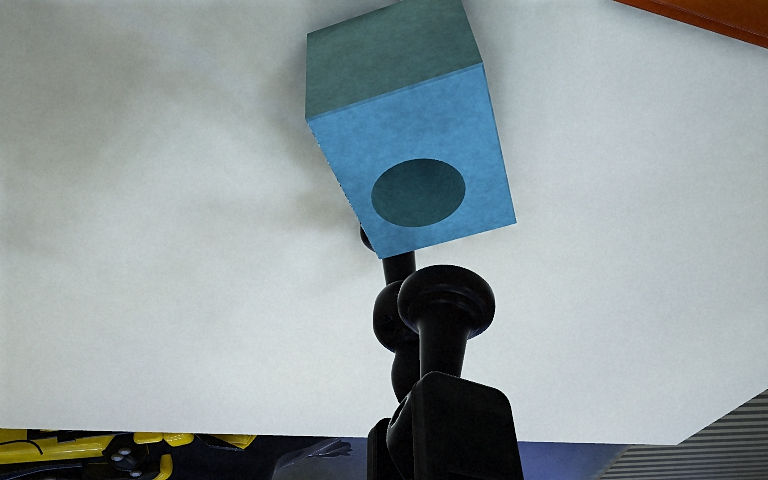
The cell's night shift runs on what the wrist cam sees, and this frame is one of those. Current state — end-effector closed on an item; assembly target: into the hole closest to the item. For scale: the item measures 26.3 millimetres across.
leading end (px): (446, 296)
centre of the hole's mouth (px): (418, 194)
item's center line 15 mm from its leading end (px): (443, 340)
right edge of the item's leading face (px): (494, 295)
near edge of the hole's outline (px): (411, 159)
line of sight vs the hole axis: 44.7°
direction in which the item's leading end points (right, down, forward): [0.14, -0.67, 0.73]
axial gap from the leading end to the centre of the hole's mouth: 31.6 mm
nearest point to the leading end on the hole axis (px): (432, 278)
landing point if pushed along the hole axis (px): (431, 213)
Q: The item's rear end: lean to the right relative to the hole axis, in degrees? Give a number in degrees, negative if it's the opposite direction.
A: -11.2
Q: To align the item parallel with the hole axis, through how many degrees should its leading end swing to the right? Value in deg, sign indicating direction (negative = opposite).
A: -11.2
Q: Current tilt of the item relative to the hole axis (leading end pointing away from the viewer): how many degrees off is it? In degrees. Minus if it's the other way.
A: 8.5
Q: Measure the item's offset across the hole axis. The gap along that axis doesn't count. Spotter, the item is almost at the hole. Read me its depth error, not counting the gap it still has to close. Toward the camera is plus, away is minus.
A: -9.1 mm
